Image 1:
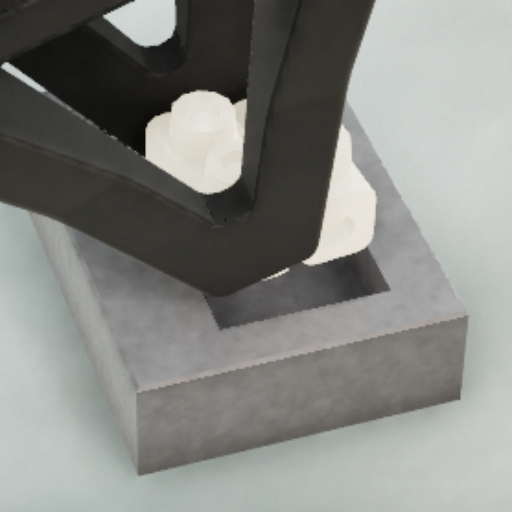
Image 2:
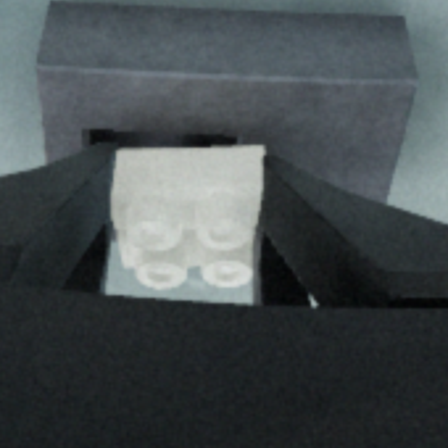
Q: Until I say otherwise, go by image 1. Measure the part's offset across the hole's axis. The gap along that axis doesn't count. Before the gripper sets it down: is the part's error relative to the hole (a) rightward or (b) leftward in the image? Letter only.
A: b

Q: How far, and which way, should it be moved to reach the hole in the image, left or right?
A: 2 mm right

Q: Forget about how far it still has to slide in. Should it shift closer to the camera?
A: Yes

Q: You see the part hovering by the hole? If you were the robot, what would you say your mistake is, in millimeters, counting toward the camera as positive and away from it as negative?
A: -5 mm

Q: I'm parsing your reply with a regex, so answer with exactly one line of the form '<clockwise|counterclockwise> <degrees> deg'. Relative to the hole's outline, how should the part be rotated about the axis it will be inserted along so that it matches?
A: clockwise 6 deg

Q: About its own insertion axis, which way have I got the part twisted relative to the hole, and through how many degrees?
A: Counterclockwise, through 6 degrees.

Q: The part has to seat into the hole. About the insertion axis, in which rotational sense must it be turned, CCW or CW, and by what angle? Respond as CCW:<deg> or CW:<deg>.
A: CW:6
